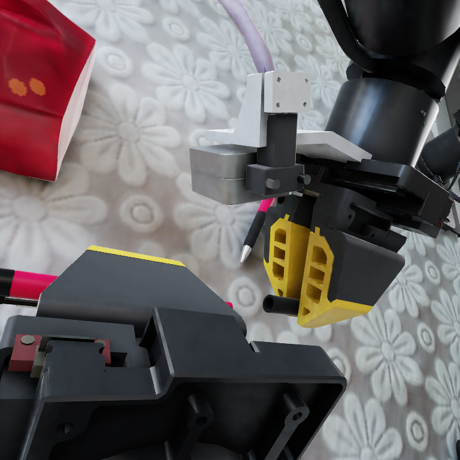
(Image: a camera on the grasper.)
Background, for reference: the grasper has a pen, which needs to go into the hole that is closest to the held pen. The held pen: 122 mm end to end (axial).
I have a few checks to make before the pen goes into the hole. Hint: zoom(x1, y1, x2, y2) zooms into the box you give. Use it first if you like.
zoom(190, 260, 290, 360)
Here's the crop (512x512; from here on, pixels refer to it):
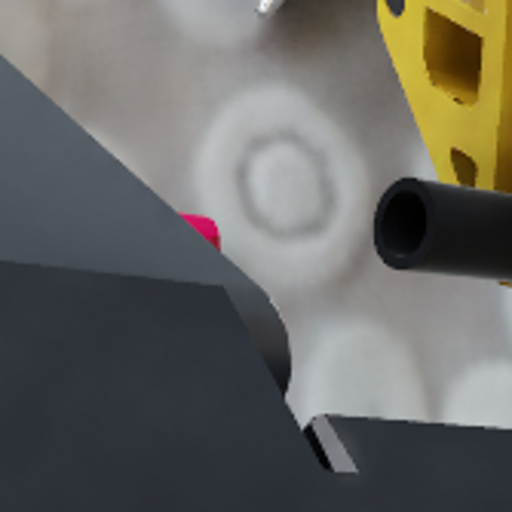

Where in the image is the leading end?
x=201, y=254

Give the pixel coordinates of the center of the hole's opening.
x=403, y=223

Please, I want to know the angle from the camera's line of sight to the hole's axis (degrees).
47.2°

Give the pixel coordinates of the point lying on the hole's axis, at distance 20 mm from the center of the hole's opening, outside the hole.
x=266, y=204

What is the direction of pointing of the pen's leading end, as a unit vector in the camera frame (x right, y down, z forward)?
[0.85, 0.21, 0.48]

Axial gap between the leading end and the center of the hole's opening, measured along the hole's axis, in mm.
30 mm

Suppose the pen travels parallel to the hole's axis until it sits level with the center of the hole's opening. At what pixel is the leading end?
x=418, y=278

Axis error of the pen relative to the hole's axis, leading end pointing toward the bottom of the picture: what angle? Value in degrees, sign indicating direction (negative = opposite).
0.1

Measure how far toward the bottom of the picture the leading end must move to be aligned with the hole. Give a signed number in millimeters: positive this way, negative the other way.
-6

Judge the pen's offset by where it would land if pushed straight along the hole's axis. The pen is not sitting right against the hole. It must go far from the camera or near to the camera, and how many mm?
Far from the camera, by 3 mm.

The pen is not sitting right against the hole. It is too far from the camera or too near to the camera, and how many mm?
Too near to the camera, by 3 mm.
